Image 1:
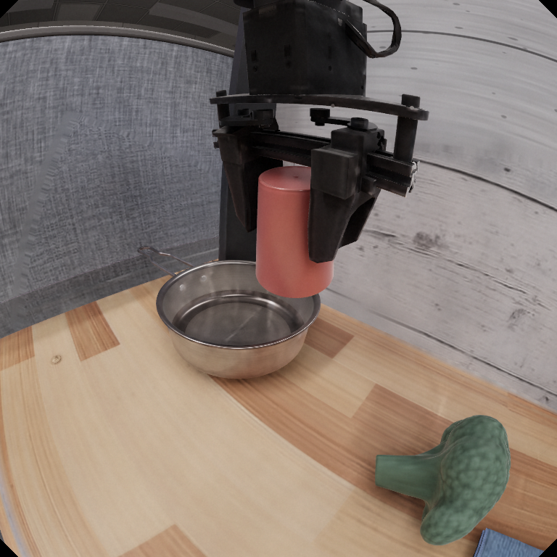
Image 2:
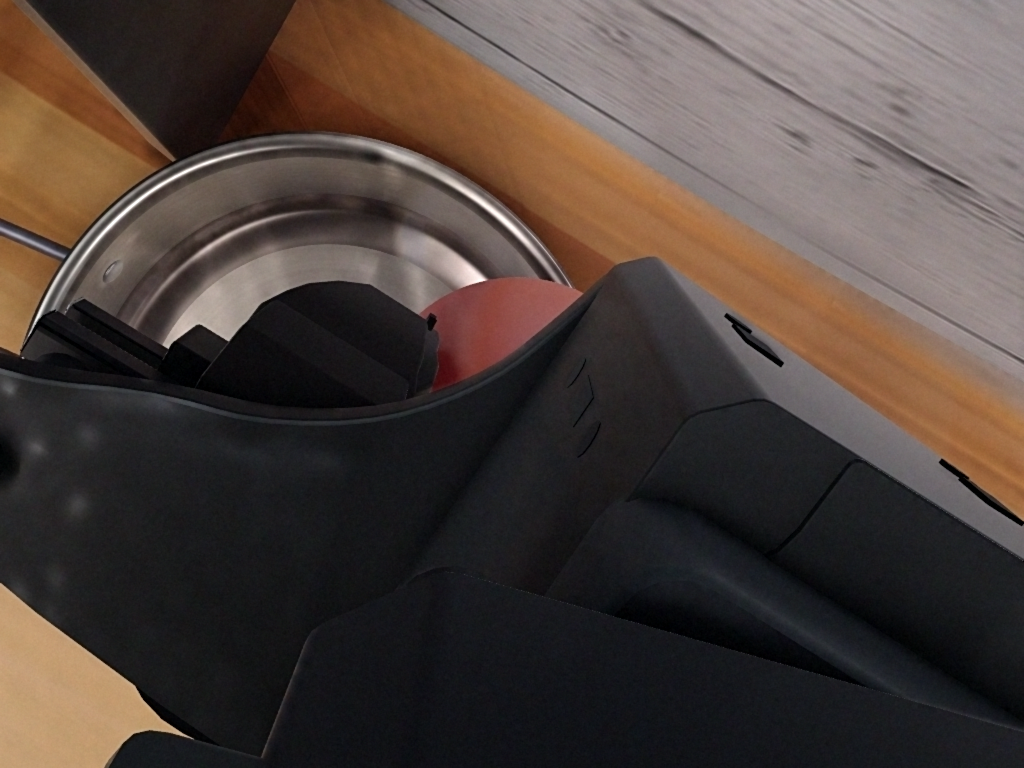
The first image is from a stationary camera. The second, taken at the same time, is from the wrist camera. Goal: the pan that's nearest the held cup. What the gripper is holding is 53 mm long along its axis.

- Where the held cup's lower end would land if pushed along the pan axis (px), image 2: [508, 420]
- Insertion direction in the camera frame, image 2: [-0.06, 0.03, 1.00]
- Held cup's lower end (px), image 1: [294, 270]
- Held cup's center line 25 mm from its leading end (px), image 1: [295, 230]
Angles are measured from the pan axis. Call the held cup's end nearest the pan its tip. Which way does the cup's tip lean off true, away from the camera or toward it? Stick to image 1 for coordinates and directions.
Away
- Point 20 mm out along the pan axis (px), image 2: [300, 428]
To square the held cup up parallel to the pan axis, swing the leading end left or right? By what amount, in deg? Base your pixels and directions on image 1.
6 degrees left
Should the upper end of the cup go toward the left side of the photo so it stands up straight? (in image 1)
No
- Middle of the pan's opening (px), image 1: [238, 293]
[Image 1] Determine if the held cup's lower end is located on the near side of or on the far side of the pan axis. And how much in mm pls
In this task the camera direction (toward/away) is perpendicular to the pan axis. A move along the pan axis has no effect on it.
4.5 mm to the near side
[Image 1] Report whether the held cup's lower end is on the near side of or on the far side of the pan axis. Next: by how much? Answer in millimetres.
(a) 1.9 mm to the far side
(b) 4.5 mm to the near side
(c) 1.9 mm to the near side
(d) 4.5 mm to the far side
b
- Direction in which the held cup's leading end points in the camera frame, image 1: [0.02, 0.75, 0.66]
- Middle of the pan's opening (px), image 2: [314, 428]
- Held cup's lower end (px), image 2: [516, 419]
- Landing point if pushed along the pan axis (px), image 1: [291, 301]
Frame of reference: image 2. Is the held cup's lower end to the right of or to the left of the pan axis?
Right
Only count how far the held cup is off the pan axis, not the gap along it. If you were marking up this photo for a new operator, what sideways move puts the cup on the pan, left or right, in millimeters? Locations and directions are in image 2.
Left, 31.3 mm
